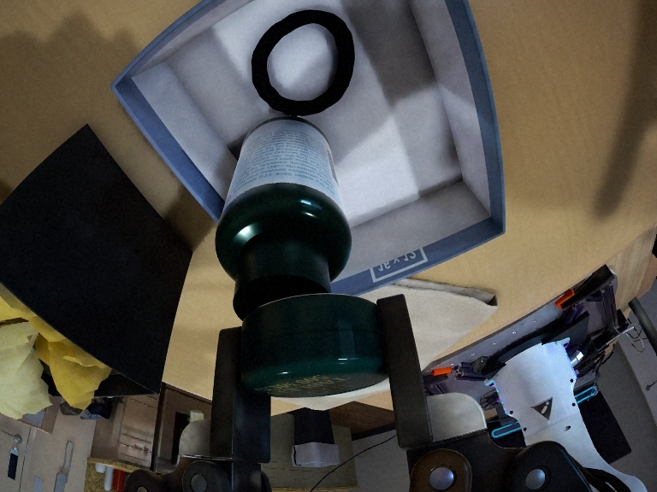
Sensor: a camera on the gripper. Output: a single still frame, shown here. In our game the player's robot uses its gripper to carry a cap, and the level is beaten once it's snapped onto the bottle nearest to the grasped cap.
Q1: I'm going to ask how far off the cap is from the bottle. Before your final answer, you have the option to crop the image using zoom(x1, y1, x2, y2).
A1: zoom(160, 130, 480, 450)
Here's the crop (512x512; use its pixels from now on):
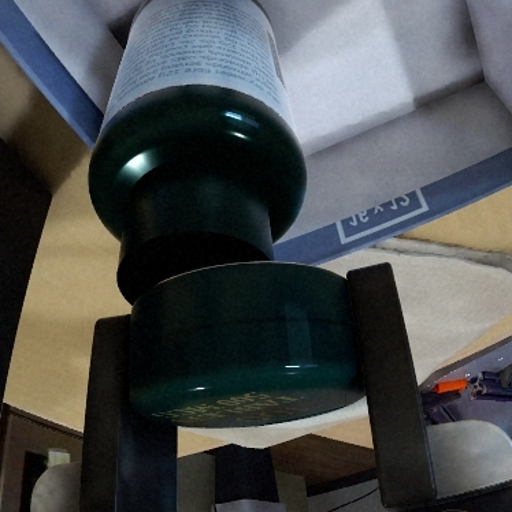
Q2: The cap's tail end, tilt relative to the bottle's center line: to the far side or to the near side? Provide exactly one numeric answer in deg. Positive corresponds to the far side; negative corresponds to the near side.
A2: 11
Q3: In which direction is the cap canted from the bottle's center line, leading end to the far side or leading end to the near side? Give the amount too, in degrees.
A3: near side, 11°
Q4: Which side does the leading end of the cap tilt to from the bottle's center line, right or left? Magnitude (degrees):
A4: left, 2°
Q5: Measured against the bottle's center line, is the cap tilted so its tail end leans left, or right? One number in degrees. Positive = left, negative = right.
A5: -2
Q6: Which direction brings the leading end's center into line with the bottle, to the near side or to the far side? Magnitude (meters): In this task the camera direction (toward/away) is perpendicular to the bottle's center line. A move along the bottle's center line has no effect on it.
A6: far side, 0.0042 m
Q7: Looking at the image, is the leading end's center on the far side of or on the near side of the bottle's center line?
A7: near side
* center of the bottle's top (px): (196, 284)
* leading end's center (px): (244, 311)
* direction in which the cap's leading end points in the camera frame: [-0.11, -0.81, 0.58]
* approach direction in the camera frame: [-0.09, -0.68, 0.73]
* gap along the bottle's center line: 0.0092 m
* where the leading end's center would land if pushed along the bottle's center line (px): (241, 270)
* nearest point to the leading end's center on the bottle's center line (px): (196, 325)
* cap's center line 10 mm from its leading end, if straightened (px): (248, 361)
